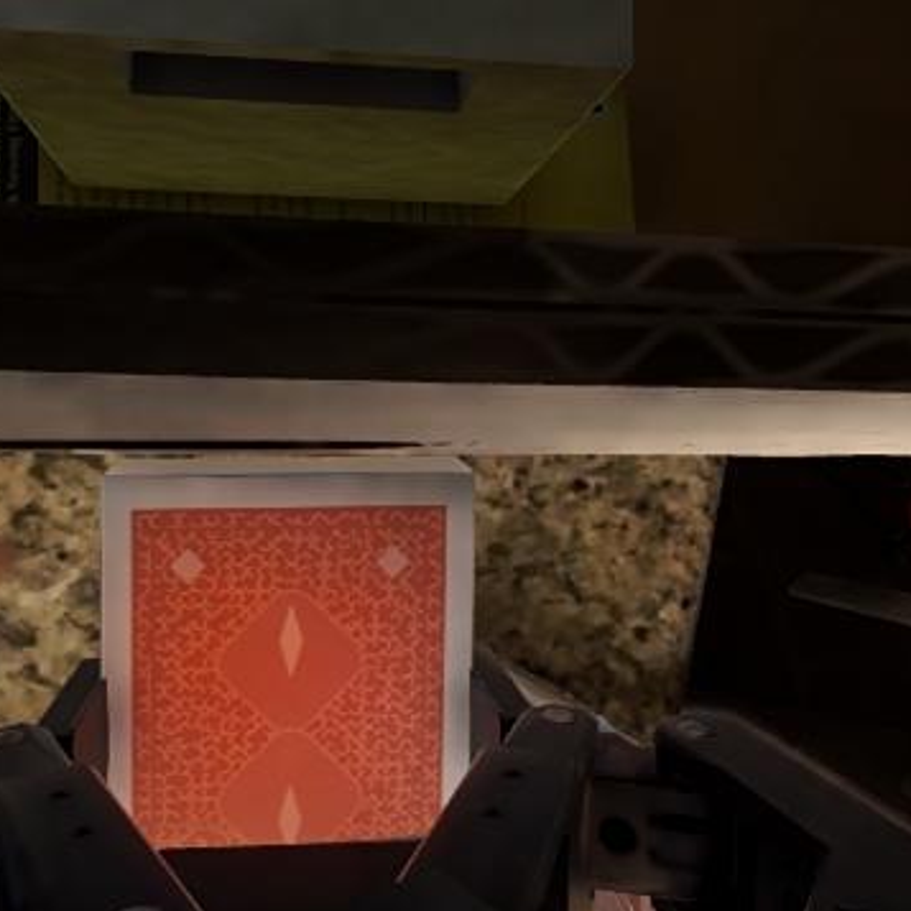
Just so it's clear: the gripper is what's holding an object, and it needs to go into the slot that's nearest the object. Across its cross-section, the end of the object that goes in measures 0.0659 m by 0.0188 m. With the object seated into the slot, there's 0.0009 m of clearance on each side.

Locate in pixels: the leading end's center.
(292, 464)

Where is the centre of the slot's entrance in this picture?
(299, 83)

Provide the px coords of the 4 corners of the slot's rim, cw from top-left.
(110, 48), (481, 71), (458, 113), (130, 94)

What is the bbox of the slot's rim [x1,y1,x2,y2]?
[110, 48, 481, 113]

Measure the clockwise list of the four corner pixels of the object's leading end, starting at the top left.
(98, 476), (120, 458), (457, 455), (477, 471)

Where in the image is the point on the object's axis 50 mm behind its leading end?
(292, 727)

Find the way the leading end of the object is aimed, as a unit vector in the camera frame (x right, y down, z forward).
[0.01, -1.00, -0.06]

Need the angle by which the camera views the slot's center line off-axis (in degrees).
67 deg

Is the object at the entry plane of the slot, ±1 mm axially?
no

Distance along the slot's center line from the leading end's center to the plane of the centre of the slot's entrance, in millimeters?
74.1 mm

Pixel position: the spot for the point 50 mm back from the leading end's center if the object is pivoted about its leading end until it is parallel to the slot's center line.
(287, 743)

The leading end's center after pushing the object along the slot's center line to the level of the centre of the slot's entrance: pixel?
(299, 79)

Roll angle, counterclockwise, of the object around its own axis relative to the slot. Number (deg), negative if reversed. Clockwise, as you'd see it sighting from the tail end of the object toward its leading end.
+1

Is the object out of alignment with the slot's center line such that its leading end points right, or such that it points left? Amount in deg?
left, 1 deg

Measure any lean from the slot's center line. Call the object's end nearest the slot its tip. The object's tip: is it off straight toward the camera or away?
Toward, by 8°.

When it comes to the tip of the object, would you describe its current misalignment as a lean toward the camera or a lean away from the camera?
Toward

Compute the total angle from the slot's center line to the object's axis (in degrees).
8 deg
